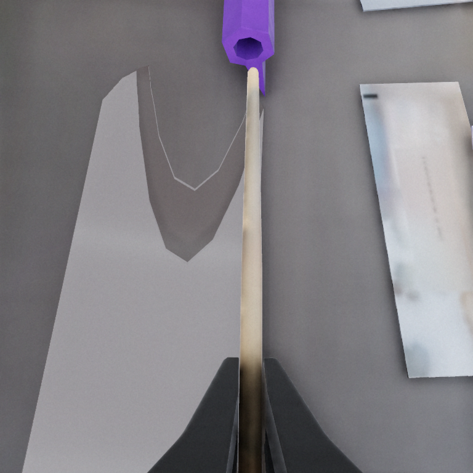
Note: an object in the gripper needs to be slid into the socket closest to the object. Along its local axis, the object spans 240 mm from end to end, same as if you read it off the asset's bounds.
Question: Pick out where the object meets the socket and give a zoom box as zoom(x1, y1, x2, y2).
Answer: zoom(190, 20, 340, 170)
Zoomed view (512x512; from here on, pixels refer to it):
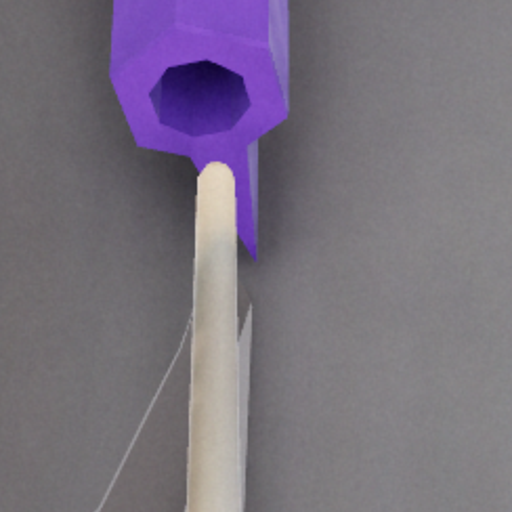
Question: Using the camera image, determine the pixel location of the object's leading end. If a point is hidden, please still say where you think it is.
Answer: (216, 169)
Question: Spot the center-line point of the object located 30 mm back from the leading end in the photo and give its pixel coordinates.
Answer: (213, 479)
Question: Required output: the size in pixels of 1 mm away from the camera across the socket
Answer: 8.9
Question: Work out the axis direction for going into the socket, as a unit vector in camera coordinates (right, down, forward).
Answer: [0.03, -0.92, 0.39]
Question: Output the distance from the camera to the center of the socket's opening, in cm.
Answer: 14.8 cm
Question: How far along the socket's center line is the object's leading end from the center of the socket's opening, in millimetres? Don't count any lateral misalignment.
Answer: 5.9 mm
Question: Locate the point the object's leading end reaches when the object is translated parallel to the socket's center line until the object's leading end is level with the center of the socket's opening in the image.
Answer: (217, 116)
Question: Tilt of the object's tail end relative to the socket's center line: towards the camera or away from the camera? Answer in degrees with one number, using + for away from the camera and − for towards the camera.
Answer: 2.8
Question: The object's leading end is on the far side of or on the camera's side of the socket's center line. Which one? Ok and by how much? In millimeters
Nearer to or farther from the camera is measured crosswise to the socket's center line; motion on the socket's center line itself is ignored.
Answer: Far side, 2.0 mm
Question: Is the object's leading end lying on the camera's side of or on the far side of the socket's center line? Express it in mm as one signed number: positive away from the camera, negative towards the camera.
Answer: 2.0
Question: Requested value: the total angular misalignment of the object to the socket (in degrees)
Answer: 2.8°
